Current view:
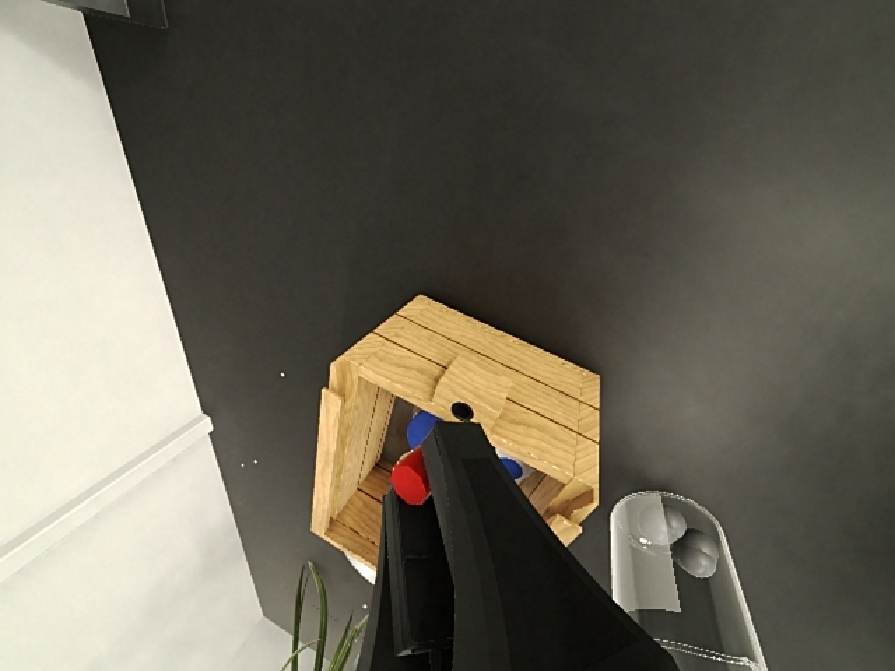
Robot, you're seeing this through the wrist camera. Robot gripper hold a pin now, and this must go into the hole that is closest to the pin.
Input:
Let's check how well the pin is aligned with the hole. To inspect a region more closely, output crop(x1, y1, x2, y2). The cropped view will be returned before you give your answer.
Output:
crop(390, 320, 530, 460)
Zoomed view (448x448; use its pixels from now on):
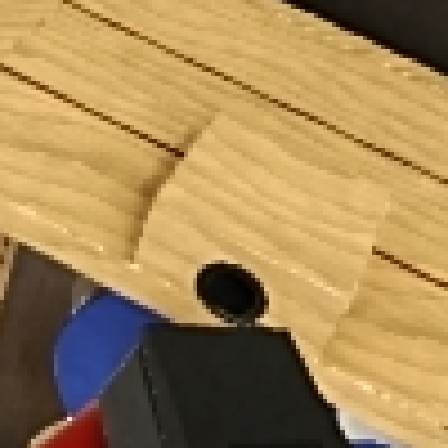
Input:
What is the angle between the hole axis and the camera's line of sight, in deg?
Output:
45°
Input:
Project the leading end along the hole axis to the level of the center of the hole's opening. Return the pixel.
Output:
[268, 323]
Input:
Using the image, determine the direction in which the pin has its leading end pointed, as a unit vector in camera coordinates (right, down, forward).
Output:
[0.53, -0.23, 0.82]
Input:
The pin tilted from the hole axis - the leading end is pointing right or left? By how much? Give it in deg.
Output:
Unclear from this view: somewhere between 6° right and 41° right. A closer look or another angle would help.
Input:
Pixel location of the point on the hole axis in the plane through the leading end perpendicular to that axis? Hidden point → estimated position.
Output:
[226, 302]
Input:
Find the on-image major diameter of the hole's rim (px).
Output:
52 px
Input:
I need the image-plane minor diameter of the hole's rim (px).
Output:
37 px
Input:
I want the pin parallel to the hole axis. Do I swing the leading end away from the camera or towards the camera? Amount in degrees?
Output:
Can't tell exactly from this view: somewhere between 12° towards and 22° away. I'd look again from closer, or from another side.
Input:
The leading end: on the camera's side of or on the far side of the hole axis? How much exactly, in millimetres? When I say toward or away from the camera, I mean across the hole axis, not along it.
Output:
far side, 1.6 mm
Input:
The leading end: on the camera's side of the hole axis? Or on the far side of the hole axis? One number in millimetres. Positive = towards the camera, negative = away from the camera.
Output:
-1.6
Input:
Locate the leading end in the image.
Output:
[264, 332]
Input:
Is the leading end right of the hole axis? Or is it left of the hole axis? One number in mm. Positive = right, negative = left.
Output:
6.5
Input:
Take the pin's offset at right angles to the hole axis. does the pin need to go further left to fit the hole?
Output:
yes
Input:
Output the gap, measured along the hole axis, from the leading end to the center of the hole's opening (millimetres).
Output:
1.9 mm
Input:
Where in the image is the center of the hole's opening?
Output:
[230, 293]
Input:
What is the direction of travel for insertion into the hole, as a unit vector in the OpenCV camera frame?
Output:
[0.37, -0.44, 0.81]
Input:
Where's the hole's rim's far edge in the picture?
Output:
[222, 310]
